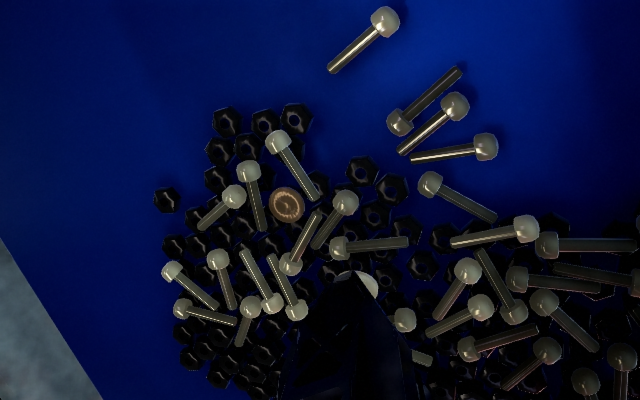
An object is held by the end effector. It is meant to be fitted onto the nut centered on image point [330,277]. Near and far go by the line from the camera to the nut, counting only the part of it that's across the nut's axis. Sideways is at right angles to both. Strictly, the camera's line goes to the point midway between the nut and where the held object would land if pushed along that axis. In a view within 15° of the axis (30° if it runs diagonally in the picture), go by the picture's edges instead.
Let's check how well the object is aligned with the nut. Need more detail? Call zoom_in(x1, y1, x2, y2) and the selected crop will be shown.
zoom_in(280, 190, 440, 350)
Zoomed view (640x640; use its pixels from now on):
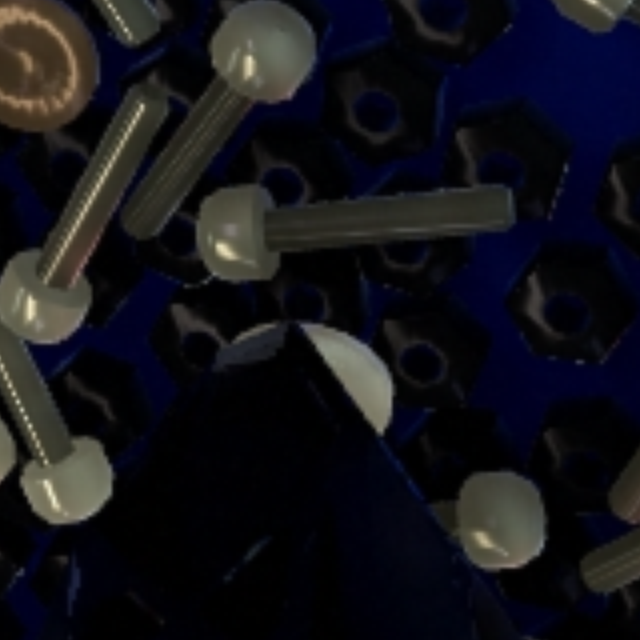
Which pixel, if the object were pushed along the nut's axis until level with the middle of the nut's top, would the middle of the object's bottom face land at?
(320, 354)
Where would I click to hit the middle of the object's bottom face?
(305, 381)
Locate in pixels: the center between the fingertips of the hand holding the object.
(310, 421)
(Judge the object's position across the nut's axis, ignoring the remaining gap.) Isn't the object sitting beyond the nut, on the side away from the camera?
No
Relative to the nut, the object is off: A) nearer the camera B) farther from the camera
A
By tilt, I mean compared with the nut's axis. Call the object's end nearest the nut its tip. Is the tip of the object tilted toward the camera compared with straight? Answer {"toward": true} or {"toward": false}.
{"toward": true}
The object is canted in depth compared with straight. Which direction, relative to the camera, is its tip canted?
Toward the camera
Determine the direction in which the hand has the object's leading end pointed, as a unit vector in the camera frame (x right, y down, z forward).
[0.19, -0.64, 0.74]
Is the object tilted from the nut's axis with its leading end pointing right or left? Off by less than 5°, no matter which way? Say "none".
left
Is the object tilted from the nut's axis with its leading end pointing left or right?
left
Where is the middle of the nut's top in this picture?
(201, 349)
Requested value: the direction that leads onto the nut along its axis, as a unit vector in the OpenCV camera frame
[0.33, -0.38, 0.87]
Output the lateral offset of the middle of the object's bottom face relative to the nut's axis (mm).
8.5 mm
